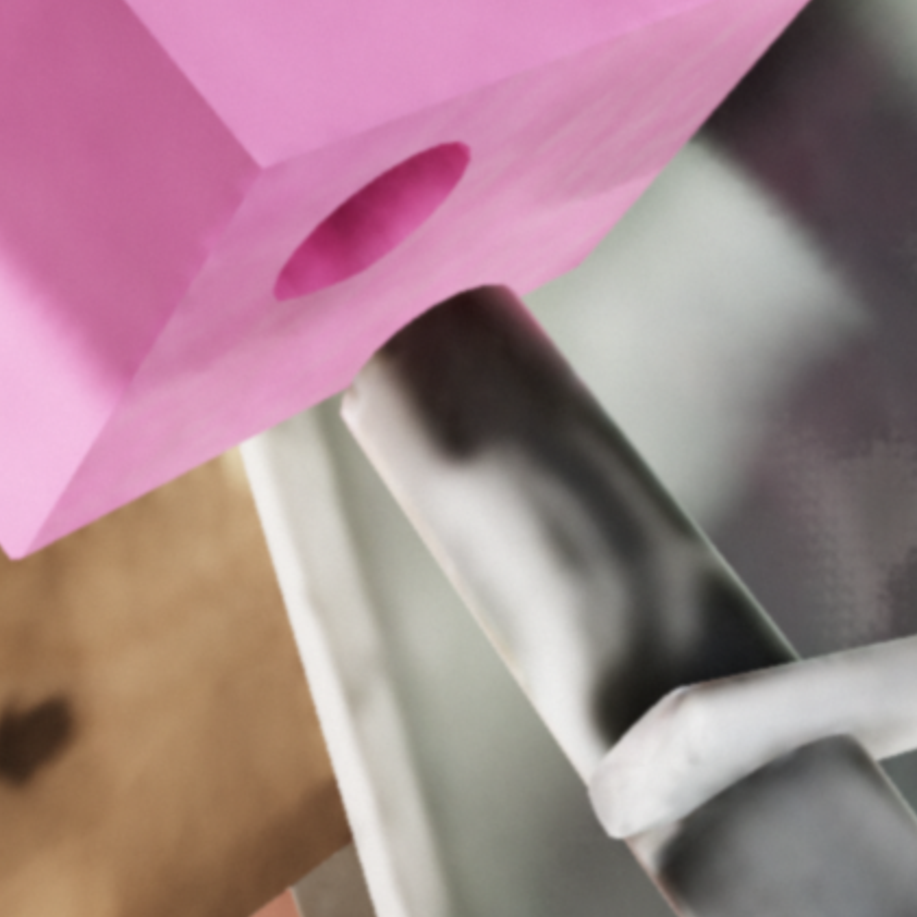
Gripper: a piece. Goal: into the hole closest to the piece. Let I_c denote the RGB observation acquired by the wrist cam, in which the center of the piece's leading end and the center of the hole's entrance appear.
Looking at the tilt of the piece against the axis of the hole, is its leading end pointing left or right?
right

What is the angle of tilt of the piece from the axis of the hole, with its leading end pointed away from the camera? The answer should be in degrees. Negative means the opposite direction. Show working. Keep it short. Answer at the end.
If it were straight, the piece would be seen about 78° from end-on
It's seen about 67° from end-on
Its tail end leans 78 - 67 = 11° towards the camera, so its leading end points away from the camera
Final answer: 11

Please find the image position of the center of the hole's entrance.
(374, 224)

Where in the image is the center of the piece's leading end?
(428, 355)

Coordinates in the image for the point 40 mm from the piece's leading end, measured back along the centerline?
(746, 785)

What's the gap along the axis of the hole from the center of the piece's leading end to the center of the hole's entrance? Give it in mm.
10.8 mm

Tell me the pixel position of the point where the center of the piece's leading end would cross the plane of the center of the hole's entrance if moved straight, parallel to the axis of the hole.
(341, 247)

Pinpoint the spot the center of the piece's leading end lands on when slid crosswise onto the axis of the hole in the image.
(461, 330)
